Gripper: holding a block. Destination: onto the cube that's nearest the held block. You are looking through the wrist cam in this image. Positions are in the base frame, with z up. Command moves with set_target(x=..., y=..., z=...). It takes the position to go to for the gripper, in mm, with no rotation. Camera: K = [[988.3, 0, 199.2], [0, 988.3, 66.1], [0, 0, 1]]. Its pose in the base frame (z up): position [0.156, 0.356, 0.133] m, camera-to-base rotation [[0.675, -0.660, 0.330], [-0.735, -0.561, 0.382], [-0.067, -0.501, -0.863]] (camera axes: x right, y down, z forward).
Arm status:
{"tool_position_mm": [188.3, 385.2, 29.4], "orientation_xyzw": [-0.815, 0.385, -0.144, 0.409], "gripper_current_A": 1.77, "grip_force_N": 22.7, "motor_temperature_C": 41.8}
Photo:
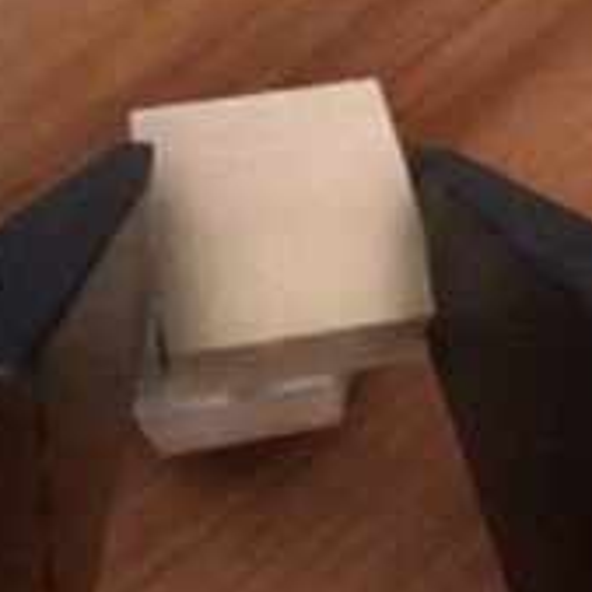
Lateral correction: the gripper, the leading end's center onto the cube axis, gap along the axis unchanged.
set_target(x=185.8, y=391.4, z=29.4)
